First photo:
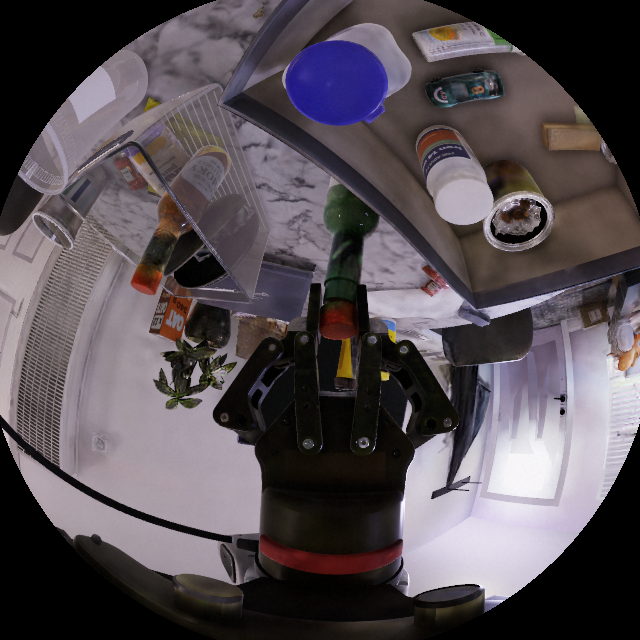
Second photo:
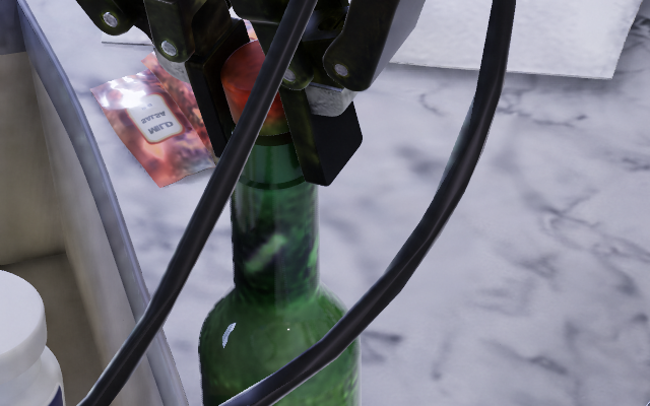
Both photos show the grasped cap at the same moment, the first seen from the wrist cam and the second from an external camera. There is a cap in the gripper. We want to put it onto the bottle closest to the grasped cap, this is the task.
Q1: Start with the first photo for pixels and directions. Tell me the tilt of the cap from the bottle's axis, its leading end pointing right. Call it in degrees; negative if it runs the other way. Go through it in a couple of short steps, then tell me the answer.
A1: Leading end at (338, 311)
10 mm back along its center line: (338, 324)
If it were straight, that would be at (336, 325)
The difference has a component of 1.9 px right
At about 1.53 px/mm, that's 1.9 / 1.53 = 1.2 mm
Its tail end leans asin(1.2 / 10) = 7° that way, so its leading end points left
Final answer: -7
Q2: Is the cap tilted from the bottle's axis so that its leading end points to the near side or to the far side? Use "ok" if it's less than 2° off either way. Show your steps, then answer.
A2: If it were straight, the cap would be seen about 68° from end-on
It's seen about 58° from end-on
Its tail end leans 68 - 58 = 10° to the near side, so its leading end points to the far side
Final answer: far side
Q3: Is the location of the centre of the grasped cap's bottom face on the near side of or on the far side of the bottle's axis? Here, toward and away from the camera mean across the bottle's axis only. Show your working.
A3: The first photo: leading end at (338, 311), bottle at (339, 304)
The second photo: leading end at (277, 105), bottle at (271, 122)
Let g be the gap along the axis, d the offset away from the first photo's camera, and s the offset to the right in the first photo
s ≈ -0.2 mm
In the first photo it looks 4.8 mm out along the axis: 0.91 g + 0.41 d = 4.8
In the second photo it looks 1.7 mm across the axis (right is positive): 0.59 d - 0.81 s = 1.7
Solving: g = 4.1 mm, d = 2.6 mm
Final answer: far side
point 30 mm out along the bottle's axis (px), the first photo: (333, 348)
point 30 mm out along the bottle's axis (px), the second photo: (268, 31)
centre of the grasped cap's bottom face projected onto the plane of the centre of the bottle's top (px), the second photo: (277, 117)
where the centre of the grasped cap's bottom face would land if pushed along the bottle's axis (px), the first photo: (339, 306)
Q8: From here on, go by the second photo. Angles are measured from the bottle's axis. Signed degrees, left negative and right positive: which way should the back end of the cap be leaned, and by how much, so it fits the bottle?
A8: +11°
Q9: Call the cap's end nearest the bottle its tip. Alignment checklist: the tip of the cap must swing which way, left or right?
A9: left
